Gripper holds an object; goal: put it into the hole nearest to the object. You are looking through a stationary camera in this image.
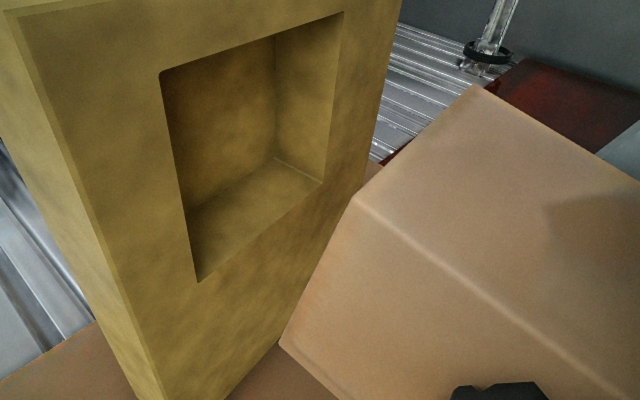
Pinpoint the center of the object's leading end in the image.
(372, 215)

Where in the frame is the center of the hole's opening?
(270, 148)

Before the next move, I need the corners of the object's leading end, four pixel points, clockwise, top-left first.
(350, 196), (473, 81), (381, 223), (276, 344)

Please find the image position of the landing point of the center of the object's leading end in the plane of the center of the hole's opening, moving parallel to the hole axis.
(269, 160)

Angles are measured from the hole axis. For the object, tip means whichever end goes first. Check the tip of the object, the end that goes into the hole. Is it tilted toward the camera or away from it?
Toward the camera

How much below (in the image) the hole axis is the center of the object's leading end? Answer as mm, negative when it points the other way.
+3.3

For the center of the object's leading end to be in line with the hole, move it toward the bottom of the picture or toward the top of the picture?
up

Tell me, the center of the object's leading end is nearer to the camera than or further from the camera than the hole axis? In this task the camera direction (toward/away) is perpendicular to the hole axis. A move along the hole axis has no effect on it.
further

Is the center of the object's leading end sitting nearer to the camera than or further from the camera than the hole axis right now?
further

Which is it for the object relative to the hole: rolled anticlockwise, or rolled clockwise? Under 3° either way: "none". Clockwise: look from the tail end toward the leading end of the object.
none

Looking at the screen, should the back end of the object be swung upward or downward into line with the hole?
upward

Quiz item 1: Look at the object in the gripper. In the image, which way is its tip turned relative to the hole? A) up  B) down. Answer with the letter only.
A
